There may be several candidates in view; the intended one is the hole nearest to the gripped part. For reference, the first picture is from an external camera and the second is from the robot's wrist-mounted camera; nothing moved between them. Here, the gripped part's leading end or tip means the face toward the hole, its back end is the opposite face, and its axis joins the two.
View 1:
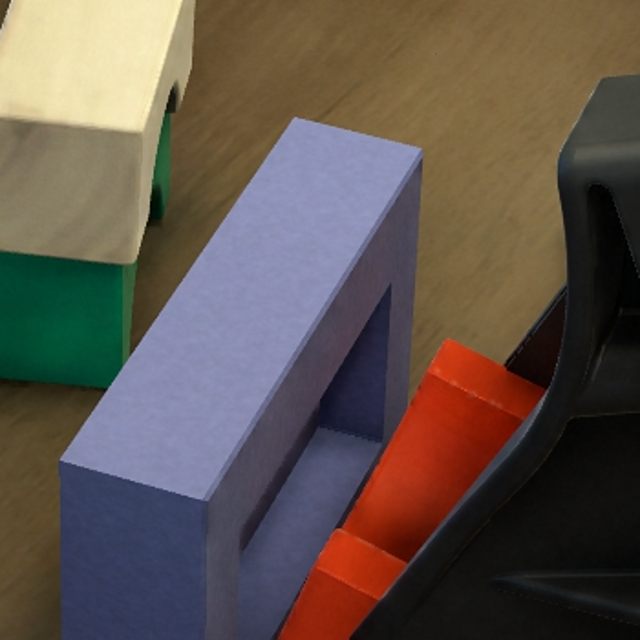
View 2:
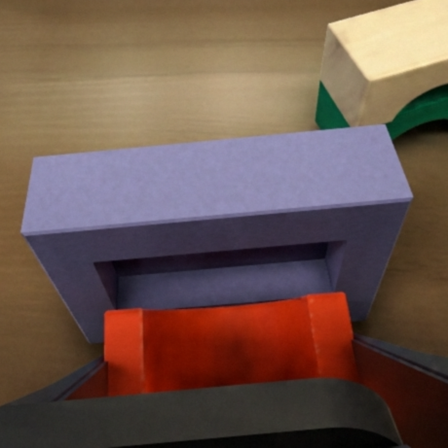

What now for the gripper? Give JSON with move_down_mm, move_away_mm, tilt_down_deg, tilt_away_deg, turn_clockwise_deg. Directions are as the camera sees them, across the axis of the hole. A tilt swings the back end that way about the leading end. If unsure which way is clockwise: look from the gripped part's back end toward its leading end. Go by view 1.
{"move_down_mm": -1.7, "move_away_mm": -1.3, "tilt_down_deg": -13, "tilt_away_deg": -11, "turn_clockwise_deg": -1}
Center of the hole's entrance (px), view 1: [315, 485]
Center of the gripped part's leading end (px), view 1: [351, 507]
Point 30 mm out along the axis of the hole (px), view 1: [500, 536]
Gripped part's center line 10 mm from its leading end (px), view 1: [408, 538]
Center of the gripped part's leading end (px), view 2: [223, 305]
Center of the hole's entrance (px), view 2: [221, 279]
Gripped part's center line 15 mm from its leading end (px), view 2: [229, 367]
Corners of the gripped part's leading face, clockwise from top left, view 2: [104, 309], [345, 291], [324, 301], [121, 316]
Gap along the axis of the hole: 6.0 mm
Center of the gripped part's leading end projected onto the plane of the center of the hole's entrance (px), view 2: [221, 283]
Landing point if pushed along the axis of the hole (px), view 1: [314, 497]
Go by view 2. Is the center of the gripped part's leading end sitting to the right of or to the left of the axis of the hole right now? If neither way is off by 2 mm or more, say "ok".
ok
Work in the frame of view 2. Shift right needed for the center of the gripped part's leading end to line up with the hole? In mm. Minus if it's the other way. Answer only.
0.2
